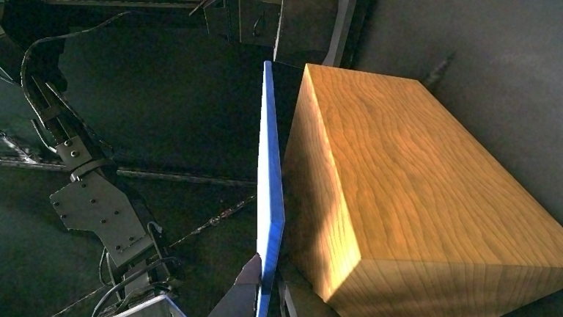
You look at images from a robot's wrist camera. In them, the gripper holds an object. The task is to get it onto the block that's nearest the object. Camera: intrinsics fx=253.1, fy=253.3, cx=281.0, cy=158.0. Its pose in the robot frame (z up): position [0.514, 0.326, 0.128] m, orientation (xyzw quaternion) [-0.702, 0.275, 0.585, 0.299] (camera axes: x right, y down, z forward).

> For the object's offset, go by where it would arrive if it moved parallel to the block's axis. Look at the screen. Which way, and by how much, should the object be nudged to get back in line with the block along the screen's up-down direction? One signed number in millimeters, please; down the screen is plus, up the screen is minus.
+6.7 mm
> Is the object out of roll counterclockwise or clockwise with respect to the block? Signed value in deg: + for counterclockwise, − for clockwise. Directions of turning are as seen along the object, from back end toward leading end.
1
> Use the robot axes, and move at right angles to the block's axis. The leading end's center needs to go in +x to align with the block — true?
yes
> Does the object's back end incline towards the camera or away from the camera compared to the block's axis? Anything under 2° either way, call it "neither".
neither
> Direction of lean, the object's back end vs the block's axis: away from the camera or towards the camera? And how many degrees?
away, 2°
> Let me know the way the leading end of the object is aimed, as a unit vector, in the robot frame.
[0.06, 0.02, -1.00]
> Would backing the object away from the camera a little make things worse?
Yes
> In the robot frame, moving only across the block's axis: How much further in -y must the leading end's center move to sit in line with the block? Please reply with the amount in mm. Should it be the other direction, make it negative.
16.1
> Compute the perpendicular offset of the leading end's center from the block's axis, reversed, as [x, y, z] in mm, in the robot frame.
[7.8, -16.1, 0.0]
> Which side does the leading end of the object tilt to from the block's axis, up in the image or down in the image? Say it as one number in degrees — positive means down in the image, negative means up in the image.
-3
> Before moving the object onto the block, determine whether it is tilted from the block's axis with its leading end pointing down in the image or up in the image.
up
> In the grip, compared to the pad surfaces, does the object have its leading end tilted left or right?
right
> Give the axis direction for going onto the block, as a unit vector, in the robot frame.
[0.00, 0.00, -1.00]
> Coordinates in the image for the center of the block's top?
(297, 192)
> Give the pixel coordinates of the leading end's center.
(268, 180)
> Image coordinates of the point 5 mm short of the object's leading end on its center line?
(262, 180)
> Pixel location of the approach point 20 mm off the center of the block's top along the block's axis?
(271, 190)
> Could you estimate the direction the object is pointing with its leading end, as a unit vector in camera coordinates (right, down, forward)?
[0.99, 0.04, 0.12]
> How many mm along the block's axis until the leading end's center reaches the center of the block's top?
21.0 mm
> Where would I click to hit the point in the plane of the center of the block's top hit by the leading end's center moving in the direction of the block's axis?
(294, 183)
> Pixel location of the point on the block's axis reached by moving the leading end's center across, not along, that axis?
(269, 190)
